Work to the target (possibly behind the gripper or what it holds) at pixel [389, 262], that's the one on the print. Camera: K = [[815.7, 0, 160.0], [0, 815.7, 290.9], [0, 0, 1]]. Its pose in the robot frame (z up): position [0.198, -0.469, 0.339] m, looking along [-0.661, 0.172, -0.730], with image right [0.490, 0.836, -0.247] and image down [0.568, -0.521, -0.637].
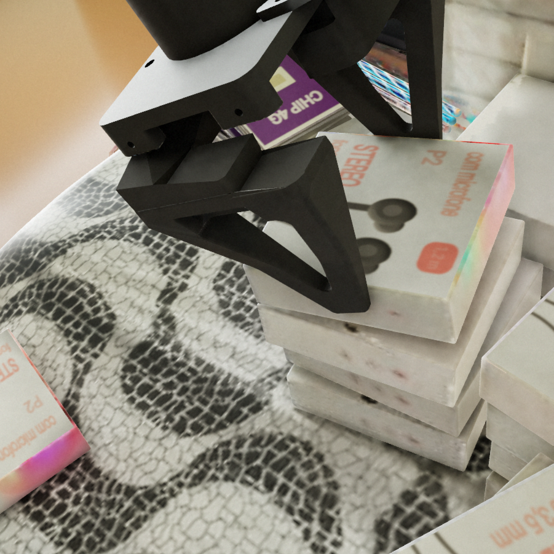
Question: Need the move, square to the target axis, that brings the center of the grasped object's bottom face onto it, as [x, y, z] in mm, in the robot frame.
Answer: [0.6, 1.1, 0.0]
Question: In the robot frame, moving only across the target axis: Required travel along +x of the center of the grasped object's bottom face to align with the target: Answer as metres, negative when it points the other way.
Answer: 0.0006
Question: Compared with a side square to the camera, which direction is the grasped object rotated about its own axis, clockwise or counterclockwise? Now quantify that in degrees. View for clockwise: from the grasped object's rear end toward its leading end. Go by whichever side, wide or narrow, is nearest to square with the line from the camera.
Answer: 28° clockwise
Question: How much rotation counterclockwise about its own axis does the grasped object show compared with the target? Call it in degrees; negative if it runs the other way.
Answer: 3
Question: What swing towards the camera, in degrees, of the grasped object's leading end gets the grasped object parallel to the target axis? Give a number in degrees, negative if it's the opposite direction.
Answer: -1
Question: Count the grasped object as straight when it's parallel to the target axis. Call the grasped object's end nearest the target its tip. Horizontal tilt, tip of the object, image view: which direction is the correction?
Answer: Left
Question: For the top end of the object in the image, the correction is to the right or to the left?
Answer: right
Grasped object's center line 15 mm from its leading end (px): (378, 219)
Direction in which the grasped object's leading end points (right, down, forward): [0.34, 0.64, 0.69]
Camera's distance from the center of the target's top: 32.5 cm
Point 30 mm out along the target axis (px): (385, 207)
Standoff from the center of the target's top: 0.0091 m
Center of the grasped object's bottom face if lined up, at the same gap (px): (388, 246)
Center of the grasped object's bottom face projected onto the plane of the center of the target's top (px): (386, 263)
